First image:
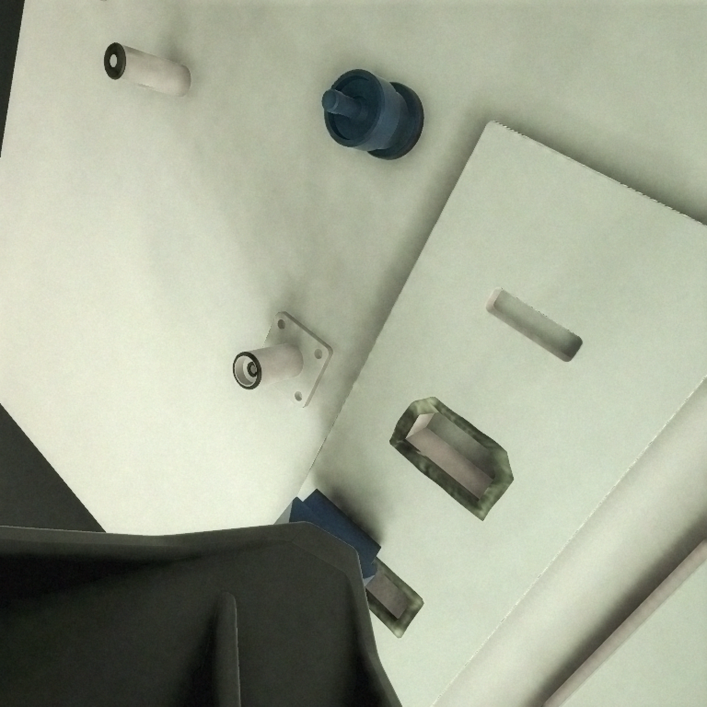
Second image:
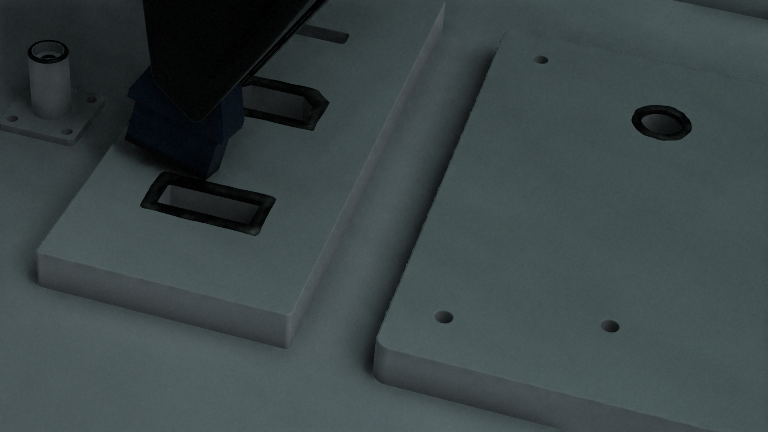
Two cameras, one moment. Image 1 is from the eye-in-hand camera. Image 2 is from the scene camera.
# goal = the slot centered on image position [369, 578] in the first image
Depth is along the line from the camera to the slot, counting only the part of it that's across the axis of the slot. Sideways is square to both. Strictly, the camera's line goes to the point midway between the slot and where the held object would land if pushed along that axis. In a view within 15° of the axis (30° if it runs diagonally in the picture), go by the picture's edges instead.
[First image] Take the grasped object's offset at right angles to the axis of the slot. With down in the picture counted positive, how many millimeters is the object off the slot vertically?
-12.1 mm
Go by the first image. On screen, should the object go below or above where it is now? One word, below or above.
below
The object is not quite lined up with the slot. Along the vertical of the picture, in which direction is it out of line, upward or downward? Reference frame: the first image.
Upward
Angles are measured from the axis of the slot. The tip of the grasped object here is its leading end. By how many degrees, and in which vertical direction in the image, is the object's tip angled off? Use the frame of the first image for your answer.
9° up
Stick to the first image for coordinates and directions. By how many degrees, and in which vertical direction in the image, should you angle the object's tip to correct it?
9° down
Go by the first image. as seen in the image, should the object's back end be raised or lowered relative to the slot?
it should be raised.
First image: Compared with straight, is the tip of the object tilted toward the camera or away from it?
The tip is tilted 12° away from the camera.
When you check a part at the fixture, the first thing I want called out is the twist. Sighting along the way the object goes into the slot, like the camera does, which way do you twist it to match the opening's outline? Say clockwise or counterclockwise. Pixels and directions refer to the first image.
counterclockwise
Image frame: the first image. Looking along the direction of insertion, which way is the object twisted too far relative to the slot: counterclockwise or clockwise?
clockwise
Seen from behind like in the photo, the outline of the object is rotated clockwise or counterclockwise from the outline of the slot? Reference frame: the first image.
clockwise
